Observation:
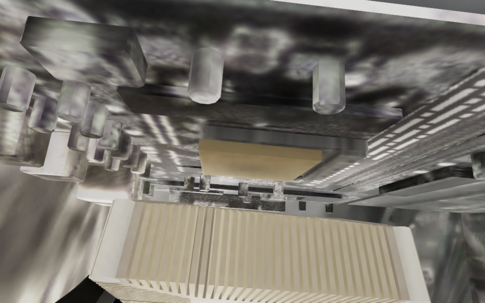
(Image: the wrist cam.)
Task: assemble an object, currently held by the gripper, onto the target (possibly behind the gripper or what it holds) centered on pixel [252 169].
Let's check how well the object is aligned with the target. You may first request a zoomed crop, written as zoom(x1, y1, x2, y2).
zoom(140, 73, 370, 303)
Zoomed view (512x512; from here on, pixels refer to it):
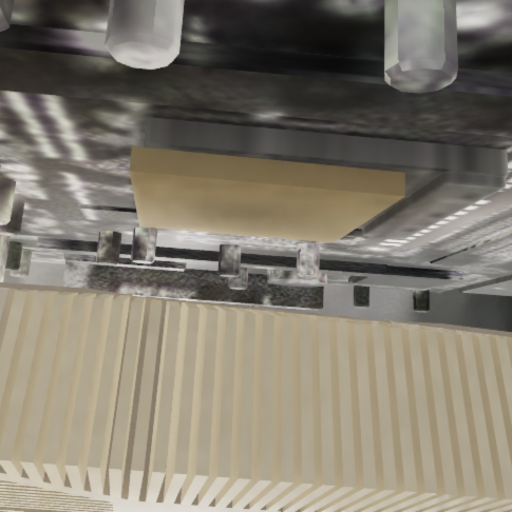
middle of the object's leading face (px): (242, 343)
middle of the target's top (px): (250, 214)
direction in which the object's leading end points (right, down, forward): [0.05, -0.83, 0.56]
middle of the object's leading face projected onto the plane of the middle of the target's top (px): (250, 213)
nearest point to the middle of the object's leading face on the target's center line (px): (243, 344)
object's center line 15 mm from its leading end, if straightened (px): (237, 443)
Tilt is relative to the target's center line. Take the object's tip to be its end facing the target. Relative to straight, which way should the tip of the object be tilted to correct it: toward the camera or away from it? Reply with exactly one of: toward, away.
toward
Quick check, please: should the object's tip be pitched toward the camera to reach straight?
Yes
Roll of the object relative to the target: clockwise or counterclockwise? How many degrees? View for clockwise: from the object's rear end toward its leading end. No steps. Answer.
1° clockwise
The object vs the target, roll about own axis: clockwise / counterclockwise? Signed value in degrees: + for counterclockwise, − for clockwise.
-1
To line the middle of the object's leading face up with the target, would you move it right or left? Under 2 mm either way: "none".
none
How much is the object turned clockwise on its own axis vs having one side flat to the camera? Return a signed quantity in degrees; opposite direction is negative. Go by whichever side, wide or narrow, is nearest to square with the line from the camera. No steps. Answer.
8
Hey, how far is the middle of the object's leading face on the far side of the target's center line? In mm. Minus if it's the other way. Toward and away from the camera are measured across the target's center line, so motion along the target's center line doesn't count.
-0.8
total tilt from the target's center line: 18°
